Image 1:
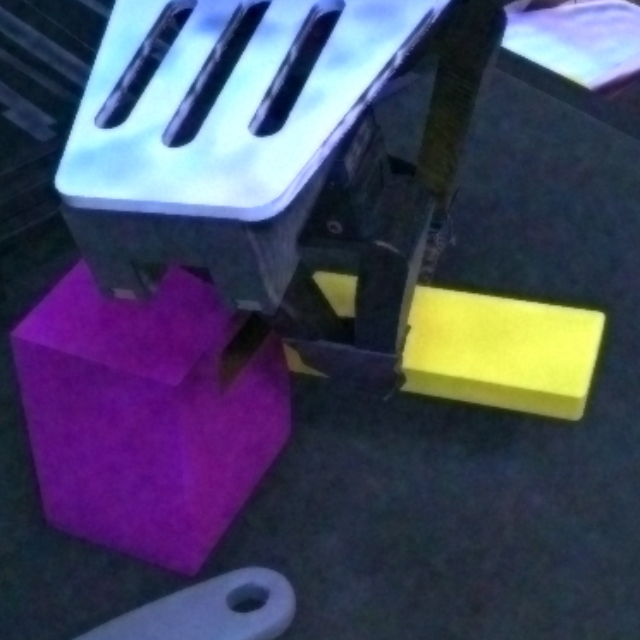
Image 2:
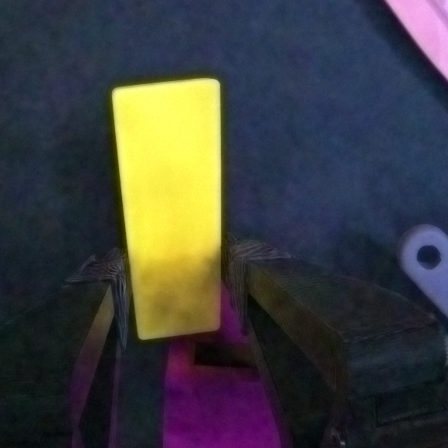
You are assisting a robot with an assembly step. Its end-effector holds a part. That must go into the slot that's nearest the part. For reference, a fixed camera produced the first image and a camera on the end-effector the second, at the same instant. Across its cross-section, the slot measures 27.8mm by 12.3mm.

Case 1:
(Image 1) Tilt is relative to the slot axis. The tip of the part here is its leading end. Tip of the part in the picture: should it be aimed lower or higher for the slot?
higher
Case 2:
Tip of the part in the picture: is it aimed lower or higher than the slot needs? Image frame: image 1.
lower
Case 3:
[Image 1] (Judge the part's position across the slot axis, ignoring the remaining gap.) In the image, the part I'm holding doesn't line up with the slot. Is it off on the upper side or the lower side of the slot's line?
upper
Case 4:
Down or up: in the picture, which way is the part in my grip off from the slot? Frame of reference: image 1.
up
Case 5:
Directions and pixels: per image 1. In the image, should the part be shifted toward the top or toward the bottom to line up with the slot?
Toward the bottom
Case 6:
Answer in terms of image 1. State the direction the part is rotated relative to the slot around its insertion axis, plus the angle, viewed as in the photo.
counterclockwise, 12°
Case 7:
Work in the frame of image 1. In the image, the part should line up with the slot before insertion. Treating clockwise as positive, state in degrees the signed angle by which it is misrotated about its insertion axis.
-12°
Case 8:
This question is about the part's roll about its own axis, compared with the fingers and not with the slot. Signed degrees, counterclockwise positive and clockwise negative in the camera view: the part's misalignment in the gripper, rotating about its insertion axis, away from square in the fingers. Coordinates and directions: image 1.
3°
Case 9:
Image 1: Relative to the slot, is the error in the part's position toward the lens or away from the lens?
Away from the lens
